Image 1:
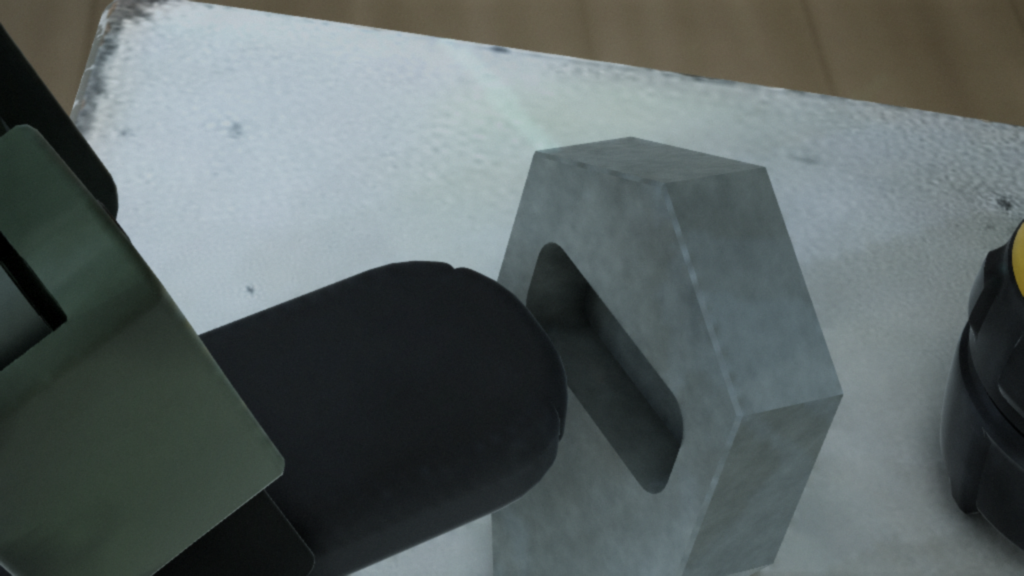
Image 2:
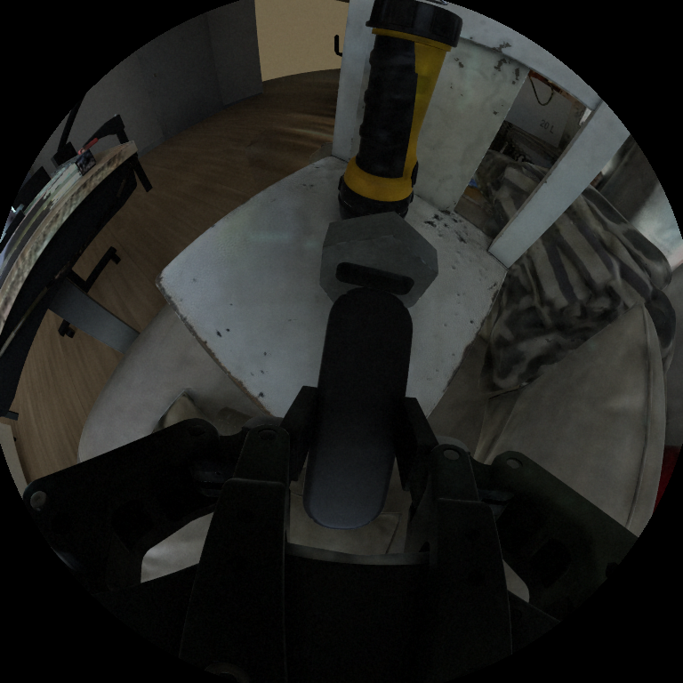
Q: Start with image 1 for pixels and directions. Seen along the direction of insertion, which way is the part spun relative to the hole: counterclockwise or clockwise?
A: It's spun clockwise.
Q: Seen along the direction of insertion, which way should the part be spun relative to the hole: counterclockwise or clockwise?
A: It should be spun counterclockwise.
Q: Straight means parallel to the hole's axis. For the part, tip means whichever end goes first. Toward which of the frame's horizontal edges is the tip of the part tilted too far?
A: Toward the top edge
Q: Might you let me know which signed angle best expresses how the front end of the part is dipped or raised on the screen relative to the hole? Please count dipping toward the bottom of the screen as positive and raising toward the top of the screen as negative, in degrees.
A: -10.2°
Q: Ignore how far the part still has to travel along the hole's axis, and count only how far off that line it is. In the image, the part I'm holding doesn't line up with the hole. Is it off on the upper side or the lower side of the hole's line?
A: upper
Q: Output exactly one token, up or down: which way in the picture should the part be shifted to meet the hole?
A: down
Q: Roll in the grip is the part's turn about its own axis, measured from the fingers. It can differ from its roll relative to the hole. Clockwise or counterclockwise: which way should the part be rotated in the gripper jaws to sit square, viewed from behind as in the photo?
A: Counterclockwise
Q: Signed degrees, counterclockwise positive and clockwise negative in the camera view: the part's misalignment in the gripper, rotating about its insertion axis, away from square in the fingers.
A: -10.2°
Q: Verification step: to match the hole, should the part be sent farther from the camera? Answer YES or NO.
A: YES
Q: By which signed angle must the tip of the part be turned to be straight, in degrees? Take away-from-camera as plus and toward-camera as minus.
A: +7.6°
